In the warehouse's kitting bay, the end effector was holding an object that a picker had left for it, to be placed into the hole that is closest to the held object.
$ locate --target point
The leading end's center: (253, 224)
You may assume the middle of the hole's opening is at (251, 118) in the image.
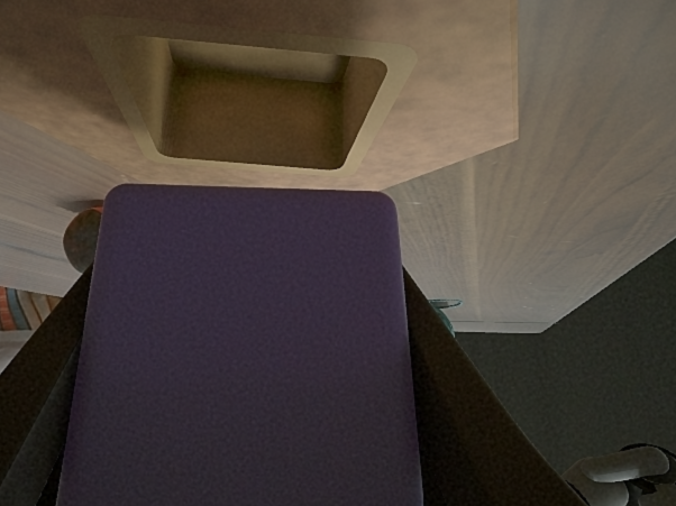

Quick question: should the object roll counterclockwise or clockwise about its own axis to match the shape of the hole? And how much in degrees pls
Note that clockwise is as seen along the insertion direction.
0°
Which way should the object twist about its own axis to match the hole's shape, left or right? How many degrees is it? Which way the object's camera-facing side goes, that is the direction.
0°
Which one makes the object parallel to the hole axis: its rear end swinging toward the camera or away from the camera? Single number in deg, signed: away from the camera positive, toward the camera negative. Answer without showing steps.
1
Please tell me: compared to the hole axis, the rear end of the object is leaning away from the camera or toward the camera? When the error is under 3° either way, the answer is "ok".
ok
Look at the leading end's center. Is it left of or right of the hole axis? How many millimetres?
Right, 2.1 mm
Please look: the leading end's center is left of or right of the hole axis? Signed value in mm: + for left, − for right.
-2.1
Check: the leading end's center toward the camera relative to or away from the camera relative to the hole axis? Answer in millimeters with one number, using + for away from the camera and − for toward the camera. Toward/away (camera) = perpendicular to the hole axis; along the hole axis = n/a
1.0
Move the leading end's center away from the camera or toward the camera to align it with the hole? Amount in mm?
Toward, 1.0 mm
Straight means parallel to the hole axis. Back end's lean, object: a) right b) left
a
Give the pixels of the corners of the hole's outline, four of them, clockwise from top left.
(104, 32), (393, 60), (340, 171), (159, 156)
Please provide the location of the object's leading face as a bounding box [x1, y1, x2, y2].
[105, 176, 396, 252]
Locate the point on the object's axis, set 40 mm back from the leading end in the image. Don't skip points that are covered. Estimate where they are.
(245, 479)
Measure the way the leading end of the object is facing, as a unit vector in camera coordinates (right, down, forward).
[0.00, -0.93, 0.36]
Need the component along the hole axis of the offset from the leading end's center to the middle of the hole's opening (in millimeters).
21.1 mm
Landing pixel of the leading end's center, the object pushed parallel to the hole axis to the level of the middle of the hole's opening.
(261, 122)
